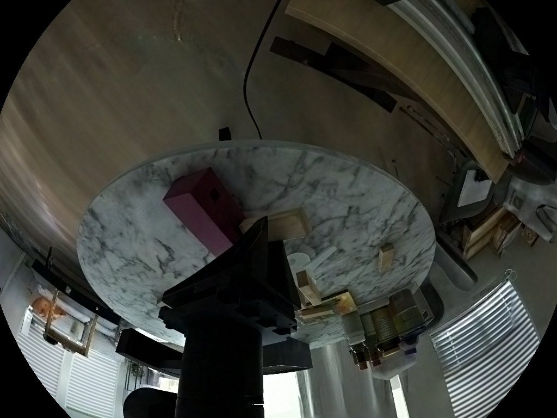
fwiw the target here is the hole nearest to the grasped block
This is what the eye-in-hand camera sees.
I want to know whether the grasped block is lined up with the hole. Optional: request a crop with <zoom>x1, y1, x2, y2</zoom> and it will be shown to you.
<zoom>200, 150, 330, 280</zoom>
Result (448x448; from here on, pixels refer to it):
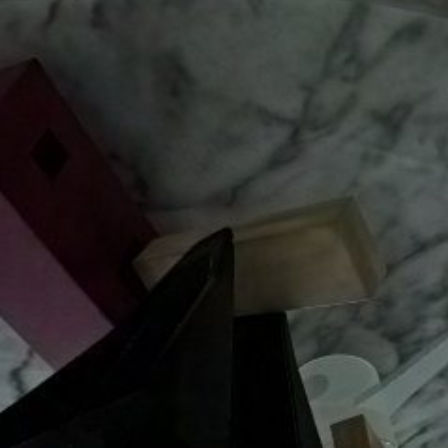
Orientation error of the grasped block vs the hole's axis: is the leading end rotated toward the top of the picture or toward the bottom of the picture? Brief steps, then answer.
Leading end at x=160, y=281
50 mm back along its center line: x=284, y=260
If it were straight, that would be at x=299, y=273
The difference has a component of 12.9 px toward the top of the picture
At about 3.53 px/mm, that's 12.9 / 3.53 = 3.7 mm
Its rear end leans asin(3.7 / 50) = 4° that way, so its leading end points toward the bottom of the picture
Answer: Down
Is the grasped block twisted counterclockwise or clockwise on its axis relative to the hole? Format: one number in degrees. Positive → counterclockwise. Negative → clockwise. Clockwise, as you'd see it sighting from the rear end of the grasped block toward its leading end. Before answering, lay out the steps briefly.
Across its leading end, its midline runs from x=141, y=250 to x=178, y=311
Matched to the hole, that would run from x=136, y=256 to x=183, y=304
So it's rolled about 15° clockwise
Answer: -15
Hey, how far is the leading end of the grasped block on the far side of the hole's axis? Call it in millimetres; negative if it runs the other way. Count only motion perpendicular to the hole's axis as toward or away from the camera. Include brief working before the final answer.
Leading end at x=160, y=281, hole at x=146, y=281
Gap along the axis ≈ 5.8 mm
Pushed straight in, it lands at x=146, y=282
Its miss has a component of 0.2 px to the near side
Scale that way ≈ 1.86 px/mm
Offset = 0.2 / 1.86 = 0.1 mm
Answer: -0.1
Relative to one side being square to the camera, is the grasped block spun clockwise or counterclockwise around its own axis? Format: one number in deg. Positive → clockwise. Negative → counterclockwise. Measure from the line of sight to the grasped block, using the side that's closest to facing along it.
-30
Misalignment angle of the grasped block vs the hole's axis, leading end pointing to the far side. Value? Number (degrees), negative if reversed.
9
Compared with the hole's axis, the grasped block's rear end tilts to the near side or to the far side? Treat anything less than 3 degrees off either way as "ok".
Near side
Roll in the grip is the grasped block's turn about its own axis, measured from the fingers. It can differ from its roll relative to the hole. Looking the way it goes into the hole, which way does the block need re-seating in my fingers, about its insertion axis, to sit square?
Counterclockwise
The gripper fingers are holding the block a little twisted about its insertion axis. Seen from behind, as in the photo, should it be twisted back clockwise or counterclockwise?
Counterclockwise
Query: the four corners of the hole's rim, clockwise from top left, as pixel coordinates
x=135, y=236, x=174, y=287, x=157, y=325, x=116, y=274
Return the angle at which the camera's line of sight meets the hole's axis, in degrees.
52
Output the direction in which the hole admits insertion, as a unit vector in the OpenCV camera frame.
[-0.88, 0.10, 0.46]
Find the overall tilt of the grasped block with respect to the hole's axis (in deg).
10
